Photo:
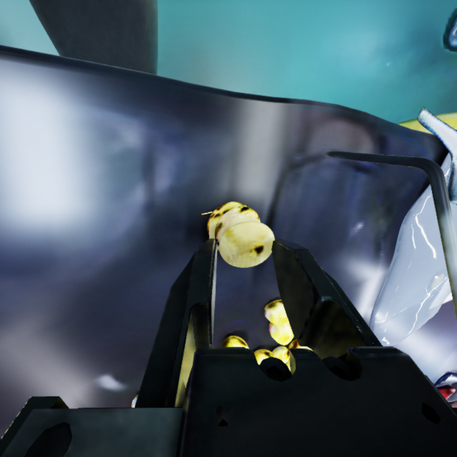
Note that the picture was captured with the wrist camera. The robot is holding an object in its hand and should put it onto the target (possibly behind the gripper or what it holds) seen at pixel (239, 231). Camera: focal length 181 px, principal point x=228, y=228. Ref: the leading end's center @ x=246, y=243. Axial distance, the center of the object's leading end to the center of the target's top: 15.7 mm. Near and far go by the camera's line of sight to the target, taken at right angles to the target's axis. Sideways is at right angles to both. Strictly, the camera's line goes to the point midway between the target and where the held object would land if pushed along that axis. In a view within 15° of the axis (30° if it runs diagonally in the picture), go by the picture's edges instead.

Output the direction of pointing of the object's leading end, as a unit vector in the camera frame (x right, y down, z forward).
[-0.12, -0.52, 0.85]
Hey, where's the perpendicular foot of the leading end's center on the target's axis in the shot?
x=249, y=240
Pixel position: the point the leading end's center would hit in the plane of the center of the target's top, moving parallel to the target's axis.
x=235, y=233
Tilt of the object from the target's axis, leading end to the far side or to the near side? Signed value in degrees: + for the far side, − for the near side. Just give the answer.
3
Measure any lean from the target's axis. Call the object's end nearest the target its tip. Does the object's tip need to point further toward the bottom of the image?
Yes
